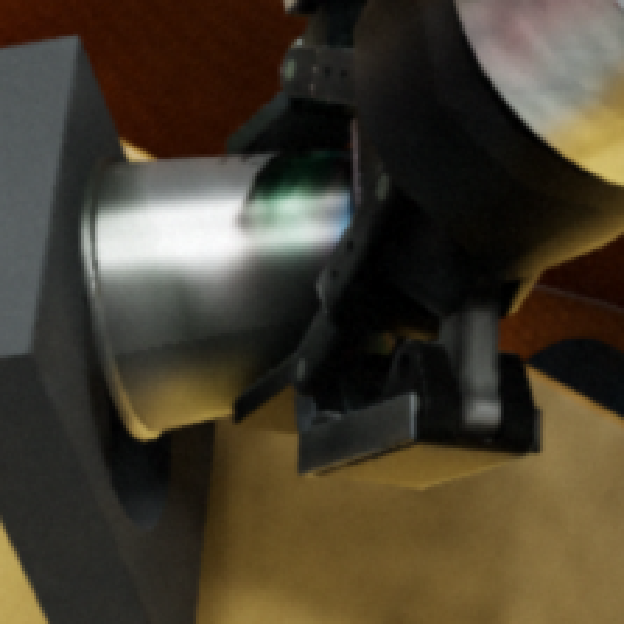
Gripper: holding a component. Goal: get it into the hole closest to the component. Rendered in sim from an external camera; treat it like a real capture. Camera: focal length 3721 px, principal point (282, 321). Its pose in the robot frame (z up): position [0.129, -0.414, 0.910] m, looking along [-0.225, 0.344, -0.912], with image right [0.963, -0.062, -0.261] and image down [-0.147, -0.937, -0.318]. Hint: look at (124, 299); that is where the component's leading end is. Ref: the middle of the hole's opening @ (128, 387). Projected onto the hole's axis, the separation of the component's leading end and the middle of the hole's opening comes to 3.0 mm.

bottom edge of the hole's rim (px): (149, 529)
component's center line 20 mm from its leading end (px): (205, 286)
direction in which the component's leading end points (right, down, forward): [-0.97, 0.15, 0.21]
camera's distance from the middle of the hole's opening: 89.1 cm
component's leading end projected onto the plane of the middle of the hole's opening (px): (112, 301)
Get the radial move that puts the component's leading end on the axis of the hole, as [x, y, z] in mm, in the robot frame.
[0.0, -18.7, -9.6]
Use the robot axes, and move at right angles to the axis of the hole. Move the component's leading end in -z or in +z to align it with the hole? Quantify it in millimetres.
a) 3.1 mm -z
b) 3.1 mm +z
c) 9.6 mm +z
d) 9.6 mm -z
d
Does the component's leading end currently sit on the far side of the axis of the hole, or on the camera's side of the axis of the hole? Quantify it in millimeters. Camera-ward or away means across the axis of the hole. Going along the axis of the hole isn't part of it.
Can't tell exactly from this view: somewhere between 9.0 mm to the camera's side and 2.0 mm to the far side. A closer look or another angle would help.
